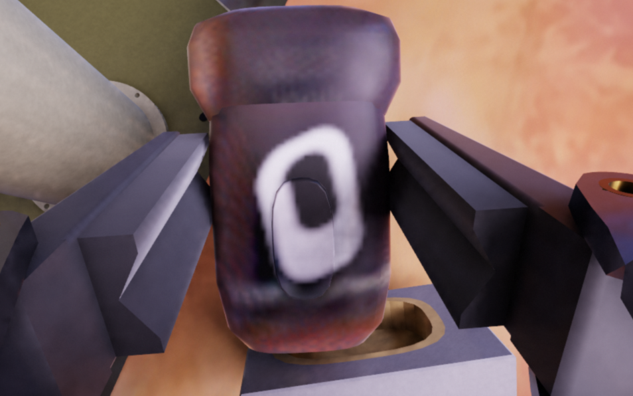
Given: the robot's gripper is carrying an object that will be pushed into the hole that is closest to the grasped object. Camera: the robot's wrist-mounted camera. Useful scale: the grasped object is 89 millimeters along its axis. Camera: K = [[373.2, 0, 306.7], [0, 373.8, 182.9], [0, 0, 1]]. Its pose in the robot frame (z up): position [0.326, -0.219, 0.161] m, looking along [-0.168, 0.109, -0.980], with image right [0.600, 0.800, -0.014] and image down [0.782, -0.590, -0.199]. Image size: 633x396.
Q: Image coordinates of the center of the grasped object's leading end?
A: (306, 340)
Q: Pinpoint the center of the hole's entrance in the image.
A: (354, 327)
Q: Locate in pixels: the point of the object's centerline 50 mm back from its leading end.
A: (299, 166)
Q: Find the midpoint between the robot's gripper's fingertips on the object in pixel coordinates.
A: (297, 161)
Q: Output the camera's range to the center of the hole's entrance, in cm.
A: 12.2 cm
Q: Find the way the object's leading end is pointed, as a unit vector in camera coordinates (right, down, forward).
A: [0.04, 0.99, 0.10]
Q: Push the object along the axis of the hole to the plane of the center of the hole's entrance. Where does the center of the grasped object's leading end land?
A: (307, 345)
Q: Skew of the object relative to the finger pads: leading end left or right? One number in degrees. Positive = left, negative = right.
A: 1
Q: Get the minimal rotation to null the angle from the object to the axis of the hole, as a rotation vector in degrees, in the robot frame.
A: [5, 4, 5]
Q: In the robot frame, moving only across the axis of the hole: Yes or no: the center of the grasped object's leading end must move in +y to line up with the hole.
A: yes
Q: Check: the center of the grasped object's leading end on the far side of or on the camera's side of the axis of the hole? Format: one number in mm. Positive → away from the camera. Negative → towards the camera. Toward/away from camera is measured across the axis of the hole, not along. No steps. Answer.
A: -6.1
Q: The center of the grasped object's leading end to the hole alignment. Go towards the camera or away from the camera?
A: away
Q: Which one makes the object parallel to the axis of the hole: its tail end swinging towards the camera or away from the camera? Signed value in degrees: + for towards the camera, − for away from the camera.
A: 6
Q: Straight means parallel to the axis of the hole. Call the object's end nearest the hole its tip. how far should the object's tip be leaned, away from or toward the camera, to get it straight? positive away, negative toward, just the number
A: +6°
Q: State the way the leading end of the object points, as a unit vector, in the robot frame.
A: [0.78, -0.54, -0.30]
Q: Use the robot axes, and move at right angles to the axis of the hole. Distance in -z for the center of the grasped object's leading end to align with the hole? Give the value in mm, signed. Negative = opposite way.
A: 5.2
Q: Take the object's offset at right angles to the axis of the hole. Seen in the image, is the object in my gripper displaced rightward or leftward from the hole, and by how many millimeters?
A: Leftward, 14.5 mm
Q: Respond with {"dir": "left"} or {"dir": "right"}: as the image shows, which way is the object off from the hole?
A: {"dir": "left"}
